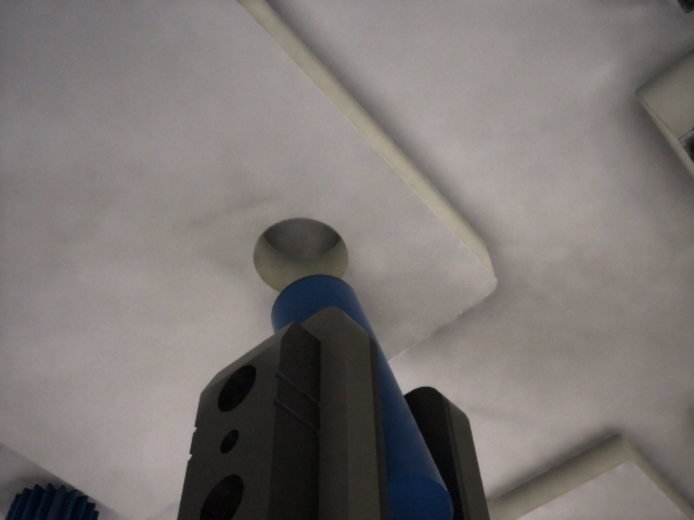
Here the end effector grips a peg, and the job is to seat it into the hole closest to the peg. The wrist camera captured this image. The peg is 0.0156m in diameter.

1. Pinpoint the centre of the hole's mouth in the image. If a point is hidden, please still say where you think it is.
(300, 259)
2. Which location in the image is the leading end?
(315, 312)
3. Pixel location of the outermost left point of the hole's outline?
(253, 257)
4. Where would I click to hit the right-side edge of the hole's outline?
(347, 261)
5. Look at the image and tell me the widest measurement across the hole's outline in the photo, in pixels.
94
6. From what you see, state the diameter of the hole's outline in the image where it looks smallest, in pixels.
78
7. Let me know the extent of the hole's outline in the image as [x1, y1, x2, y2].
[253, 219, 347, 296]
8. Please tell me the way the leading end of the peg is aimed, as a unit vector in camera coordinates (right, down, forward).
[-0.22, -0.46, 0.86]
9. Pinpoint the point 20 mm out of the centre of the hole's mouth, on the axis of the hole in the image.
(297, 328)
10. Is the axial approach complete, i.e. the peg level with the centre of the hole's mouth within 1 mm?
No
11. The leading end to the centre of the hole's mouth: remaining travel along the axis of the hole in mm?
11 mm
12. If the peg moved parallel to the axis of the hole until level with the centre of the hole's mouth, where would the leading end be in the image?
(316, 276)
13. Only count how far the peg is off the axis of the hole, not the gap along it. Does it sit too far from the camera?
Yes.
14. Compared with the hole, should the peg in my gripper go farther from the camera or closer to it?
It should go closer to the camera.
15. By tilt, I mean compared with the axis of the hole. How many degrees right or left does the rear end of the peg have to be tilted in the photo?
11° left.
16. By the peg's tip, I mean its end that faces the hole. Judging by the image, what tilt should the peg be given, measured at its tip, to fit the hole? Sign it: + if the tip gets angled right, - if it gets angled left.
11°
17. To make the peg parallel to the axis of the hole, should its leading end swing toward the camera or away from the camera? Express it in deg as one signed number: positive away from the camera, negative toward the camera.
-7
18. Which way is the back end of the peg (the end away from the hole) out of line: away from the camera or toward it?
Toward it
